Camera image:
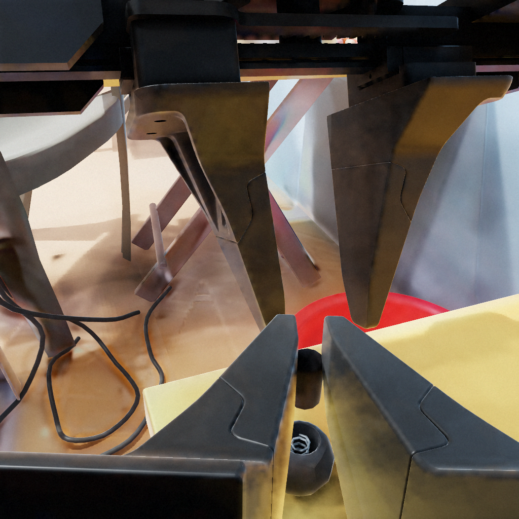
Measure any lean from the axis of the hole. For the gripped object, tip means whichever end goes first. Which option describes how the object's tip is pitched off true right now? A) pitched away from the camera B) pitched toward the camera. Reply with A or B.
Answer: A
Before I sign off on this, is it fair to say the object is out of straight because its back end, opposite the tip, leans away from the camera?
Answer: No
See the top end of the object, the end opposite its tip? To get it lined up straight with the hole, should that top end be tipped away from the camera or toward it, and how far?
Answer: Away from the camera, 4 degrees.
